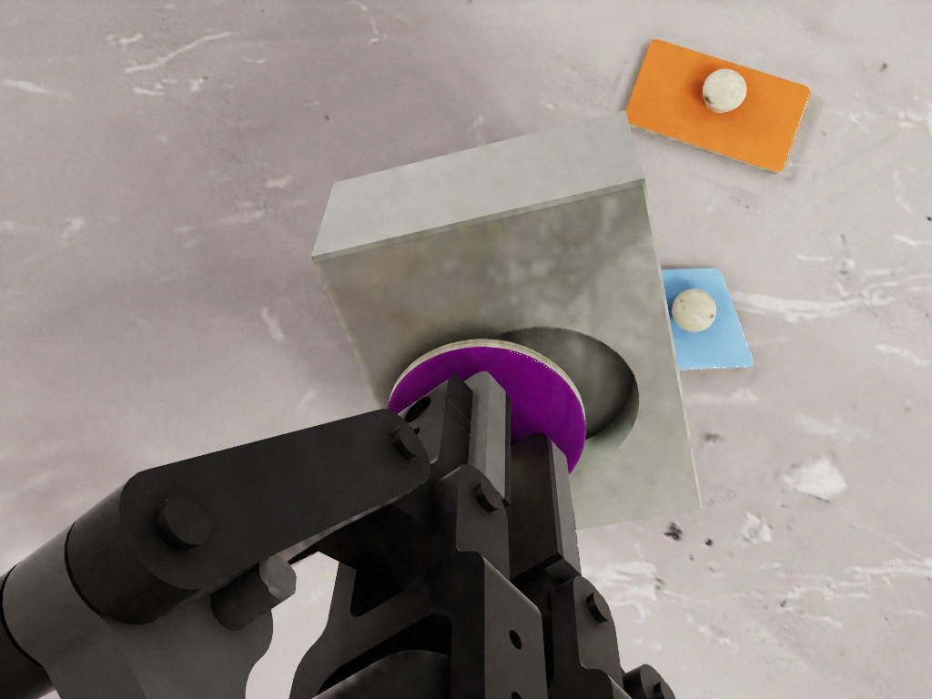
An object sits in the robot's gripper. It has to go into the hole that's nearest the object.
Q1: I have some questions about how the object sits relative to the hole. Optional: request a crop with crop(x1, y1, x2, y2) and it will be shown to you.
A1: crop(240, 180, 750, 690)
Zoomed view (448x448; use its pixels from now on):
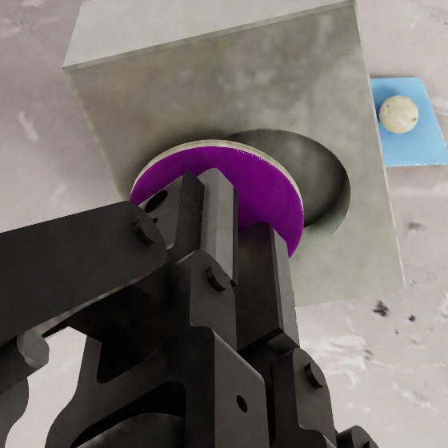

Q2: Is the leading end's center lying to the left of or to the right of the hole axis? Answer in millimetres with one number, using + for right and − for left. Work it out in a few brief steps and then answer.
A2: Leading end at (215, 212), hole at (262, 199)
Gap along the axis ≈ 5.1 mm
Pushed straight in, it lands at (215, 199)
Its miss has a component of 46.1 px left
Scale that way ≈ 4.03 px/mm
Offset = 46.1 / 4.03 = 11.4 mm
So: -11.4

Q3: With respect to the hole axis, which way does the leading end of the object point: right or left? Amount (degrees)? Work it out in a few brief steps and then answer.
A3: Leading end at (215, 212)
10 mm back along its center line: (213, 238)
If it were straight, that would be at (215, 241)
The difference has a component of 2.1 px left
At about 4.29 px/mm, that's 2.1 / 4.29 = 0.5 mm
Its rear end leans asin(0.5 / 10) = 3° that way, so its leading end points right
So: Right, 3°
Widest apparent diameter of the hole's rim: 176 px
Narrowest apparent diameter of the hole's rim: 132 px
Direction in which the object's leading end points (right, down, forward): [0.08, -0.52, 0.85]
